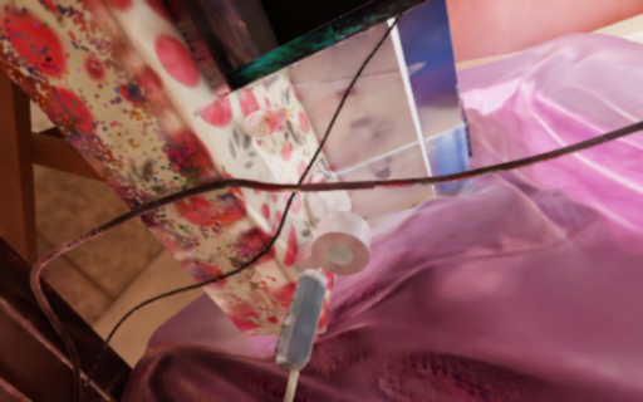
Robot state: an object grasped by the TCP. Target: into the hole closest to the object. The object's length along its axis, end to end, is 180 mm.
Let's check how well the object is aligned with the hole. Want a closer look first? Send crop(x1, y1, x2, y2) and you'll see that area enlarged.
crop(250, 170, 460, 380)
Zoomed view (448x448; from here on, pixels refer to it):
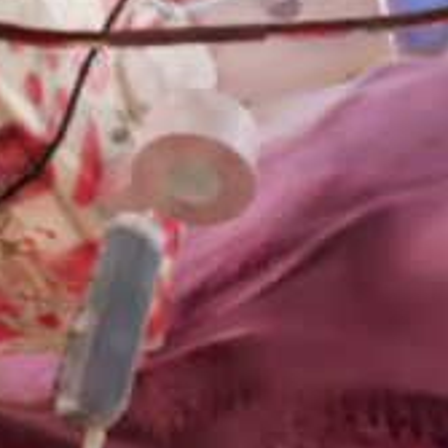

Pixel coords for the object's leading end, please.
[139, 224]

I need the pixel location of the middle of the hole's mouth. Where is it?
[191, 182]

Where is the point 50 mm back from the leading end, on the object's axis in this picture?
[99, 370]

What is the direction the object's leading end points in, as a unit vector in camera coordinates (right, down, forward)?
[0.21, -0.66, 0.72]

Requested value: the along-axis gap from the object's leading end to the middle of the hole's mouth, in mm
33.6 mm

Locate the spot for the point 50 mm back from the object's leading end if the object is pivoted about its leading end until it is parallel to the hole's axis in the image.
[102, 357]

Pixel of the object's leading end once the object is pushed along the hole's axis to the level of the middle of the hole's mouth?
[156, 161]

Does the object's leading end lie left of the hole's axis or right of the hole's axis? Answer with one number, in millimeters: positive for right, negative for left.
-15.5

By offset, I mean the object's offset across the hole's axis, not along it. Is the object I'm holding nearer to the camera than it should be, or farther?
It's nearer than it should be.

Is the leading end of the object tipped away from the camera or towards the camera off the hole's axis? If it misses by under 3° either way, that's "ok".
towards

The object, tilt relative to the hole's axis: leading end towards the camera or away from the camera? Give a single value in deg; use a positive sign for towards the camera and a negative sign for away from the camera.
10
